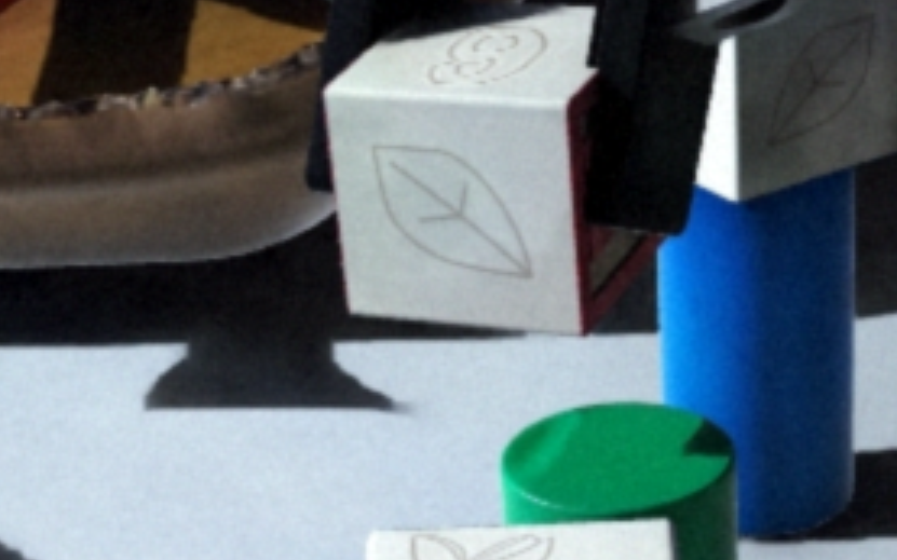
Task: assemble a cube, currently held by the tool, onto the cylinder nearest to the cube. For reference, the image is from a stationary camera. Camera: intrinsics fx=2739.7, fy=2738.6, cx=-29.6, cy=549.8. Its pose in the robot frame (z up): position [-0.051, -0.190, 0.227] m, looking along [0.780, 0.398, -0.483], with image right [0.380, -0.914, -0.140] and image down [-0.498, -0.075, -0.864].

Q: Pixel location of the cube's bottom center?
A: (511, 276)
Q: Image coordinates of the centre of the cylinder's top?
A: (617, 453)
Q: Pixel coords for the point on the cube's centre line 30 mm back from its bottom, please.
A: (493, 47)
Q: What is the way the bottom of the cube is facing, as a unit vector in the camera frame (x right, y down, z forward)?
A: [0.17, 0.85, 0.49]
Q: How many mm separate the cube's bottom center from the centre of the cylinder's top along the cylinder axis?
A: 22 mm
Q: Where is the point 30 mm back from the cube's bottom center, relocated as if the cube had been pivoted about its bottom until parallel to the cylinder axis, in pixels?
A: (500, 45)
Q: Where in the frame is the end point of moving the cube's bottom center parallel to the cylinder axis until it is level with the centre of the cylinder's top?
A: (519, 434)
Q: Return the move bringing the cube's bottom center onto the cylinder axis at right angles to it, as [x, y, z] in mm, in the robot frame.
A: [-3.6, -13.1, 0.0]
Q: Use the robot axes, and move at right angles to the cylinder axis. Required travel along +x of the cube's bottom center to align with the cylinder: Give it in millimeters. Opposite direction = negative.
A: -4
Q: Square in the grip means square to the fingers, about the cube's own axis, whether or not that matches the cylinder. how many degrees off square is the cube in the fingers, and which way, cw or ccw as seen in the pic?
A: 5° ccw
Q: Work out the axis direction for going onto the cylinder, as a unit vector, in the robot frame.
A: [0.00, 0.00, -1.00]
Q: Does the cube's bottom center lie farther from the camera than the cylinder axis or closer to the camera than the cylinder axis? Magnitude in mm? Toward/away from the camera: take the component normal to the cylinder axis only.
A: farther, 6 mm
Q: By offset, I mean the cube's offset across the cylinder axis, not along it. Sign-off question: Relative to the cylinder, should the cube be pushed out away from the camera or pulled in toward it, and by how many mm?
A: In toward the camera, 6 mm
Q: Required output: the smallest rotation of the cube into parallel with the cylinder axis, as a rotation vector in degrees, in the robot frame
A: [1, 1, 0]
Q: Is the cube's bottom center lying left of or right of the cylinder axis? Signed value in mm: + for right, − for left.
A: -12
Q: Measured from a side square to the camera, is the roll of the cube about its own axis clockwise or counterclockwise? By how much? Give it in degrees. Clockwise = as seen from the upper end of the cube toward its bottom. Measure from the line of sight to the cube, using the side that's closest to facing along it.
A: clockwise, 24°
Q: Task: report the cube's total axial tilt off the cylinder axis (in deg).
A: 2°
